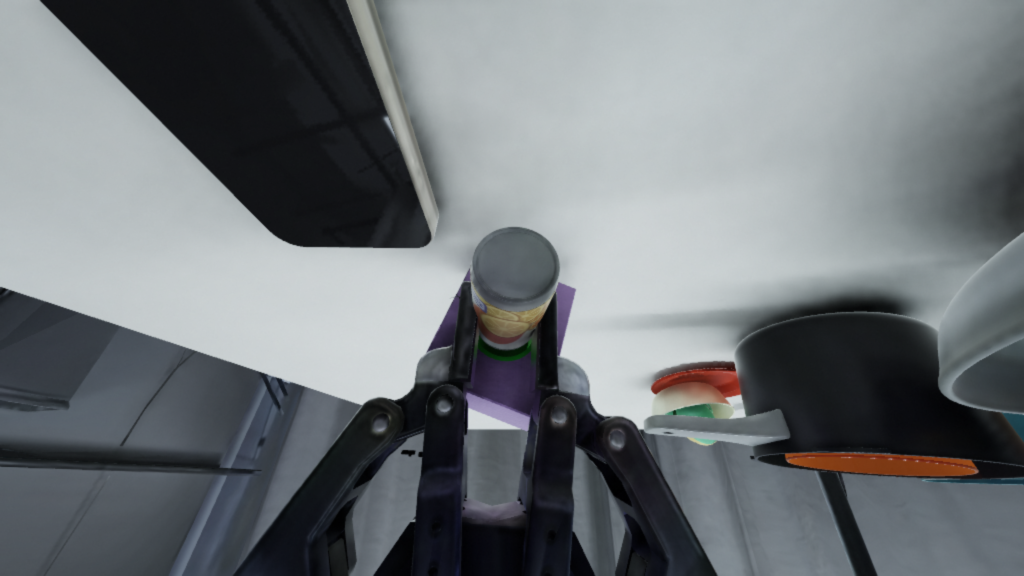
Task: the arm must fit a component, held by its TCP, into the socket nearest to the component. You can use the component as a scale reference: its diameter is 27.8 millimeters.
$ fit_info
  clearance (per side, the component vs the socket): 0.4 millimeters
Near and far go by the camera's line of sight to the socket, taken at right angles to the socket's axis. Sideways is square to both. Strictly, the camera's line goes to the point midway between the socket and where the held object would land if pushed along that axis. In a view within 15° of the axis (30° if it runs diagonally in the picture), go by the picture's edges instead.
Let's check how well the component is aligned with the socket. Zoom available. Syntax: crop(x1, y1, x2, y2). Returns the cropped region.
crop(430, 210, 640, 420)
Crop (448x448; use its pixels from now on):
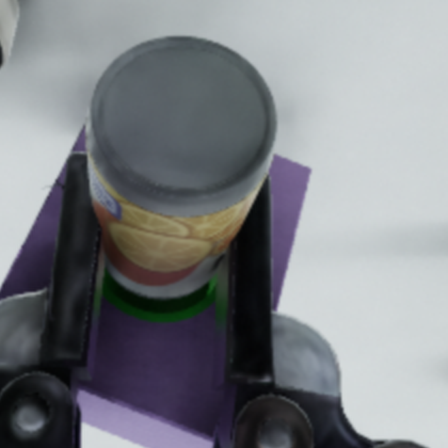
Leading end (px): [161, 236]
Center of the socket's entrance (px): [159, 248]
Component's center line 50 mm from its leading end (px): [185, 114]
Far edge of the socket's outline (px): [183, 197]
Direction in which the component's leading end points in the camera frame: [-0.08, 0.44, 0.90]
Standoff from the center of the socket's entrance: 0.0064 m
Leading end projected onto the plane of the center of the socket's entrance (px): [155, 248]
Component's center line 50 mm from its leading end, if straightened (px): [232, 89]
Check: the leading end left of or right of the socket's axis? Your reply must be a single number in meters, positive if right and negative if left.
-0.0006
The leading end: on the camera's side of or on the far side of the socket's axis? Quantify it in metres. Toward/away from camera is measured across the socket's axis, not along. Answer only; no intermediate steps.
Camera's side, 0.0004 m
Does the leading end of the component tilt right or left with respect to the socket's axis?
Right
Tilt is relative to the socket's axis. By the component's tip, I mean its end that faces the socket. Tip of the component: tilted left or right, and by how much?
Right by 5°
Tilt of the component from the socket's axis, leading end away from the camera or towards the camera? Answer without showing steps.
Away
